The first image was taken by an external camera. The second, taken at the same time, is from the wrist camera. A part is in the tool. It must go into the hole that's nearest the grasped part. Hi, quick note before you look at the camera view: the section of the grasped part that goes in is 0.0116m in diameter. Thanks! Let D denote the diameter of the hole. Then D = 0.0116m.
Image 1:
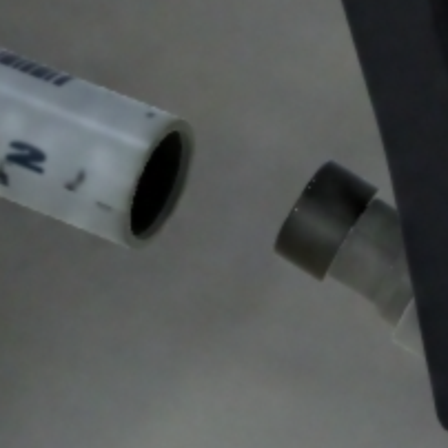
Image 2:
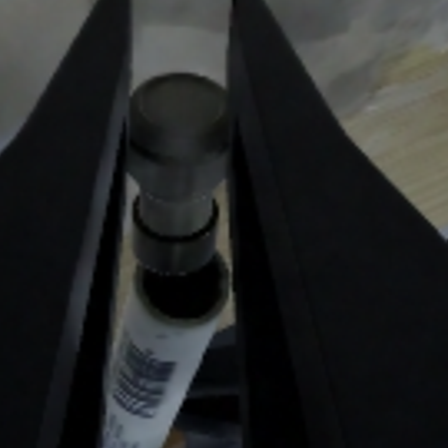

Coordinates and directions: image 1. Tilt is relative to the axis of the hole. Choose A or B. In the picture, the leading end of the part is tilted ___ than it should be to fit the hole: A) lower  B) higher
B
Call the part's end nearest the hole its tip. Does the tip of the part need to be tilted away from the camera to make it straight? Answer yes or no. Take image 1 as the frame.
yes
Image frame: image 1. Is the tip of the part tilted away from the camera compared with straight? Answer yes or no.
no
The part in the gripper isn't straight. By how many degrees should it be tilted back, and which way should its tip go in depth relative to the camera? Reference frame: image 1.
14°, tip away from the camera
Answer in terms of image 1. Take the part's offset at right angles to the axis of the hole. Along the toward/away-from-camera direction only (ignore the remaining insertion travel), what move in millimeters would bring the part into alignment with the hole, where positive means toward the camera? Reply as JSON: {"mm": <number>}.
{"mm": 2.3}
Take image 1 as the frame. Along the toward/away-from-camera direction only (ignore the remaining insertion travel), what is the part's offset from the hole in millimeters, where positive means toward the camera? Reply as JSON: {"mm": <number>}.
{"mm": -2.3}
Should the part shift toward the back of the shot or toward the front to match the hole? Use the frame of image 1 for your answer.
Toward the front
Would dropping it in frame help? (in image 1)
Yes
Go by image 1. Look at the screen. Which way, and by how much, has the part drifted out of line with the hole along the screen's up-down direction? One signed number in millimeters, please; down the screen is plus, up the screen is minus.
-3.4 mm
